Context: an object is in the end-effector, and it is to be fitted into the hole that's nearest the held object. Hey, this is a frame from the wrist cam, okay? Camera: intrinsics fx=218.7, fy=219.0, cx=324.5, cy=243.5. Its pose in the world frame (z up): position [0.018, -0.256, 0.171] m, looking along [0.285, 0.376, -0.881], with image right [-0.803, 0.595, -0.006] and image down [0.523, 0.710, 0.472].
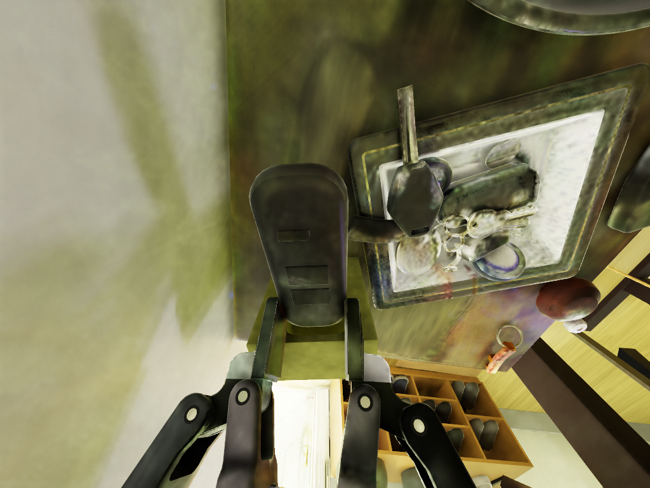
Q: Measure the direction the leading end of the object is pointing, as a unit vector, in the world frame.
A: [0.54, 0.82, -0.19]
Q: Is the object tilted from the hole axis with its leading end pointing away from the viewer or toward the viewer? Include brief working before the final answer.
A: If it were straight, the object would be seen about 43° from end-on
It's seen about 32° from end-on
Its back end leans 43 - 32 = 11° toward the viewer, so its leading end points away from the viewer
So: Away
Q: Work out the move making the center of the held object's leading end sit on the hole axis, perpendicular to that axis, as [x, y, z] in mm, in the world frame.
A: [-0.3, 0.2, 0.0]
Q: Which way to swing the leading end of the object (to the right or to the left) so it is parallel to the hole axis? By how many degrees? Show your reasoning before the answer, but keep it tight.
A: Leading end at (316, 320)
50 mm back along its center line: (307, 260)
If it were straight, that would be at (308, 248)
The difference has a component of 1.9 px to the left
At about 2.1 px/mm, that's 1.9 / 2.1 = 0.9 mm
Its back end leans asin(0.9 / 50) = 1° that way, so its leading end points to the right
So: 1° left
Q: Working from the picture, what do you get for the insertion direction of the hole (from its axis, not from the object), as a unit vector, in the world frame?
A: [0.55, 0.84, 0.00]
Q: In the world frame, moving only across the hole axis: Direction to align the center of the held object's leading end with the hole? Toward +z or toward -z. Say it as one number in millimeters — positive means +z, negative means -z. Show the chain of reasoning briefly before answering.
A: Move to the right ≈ 0.3 mm, along [-0.83, 0.54, -0.12]
Move away from the viewer ≈ 0.0 mm, along [0.10, -0.07, -0.99]
z: 0.3 × -0.12 + 0.0 × -0.99 = 0.0 mm
So: 0.0
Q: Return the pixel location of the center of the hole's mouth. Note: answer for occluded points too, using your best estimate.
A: (317, 324)
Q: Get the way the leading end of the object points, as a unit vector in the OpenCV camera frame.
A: [0.05, 0.77, 0.63]
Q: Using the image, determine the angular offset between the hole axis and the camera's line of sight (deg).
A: 42
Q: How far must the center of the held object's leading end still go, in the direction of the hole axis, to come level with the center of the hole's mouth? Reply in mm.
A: 3.5 mm
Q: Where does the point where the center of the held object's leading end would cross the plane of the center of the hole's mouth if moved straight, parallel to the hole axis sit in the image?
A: (316, 324)
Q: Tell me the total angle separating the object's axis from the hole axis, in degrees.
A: 11
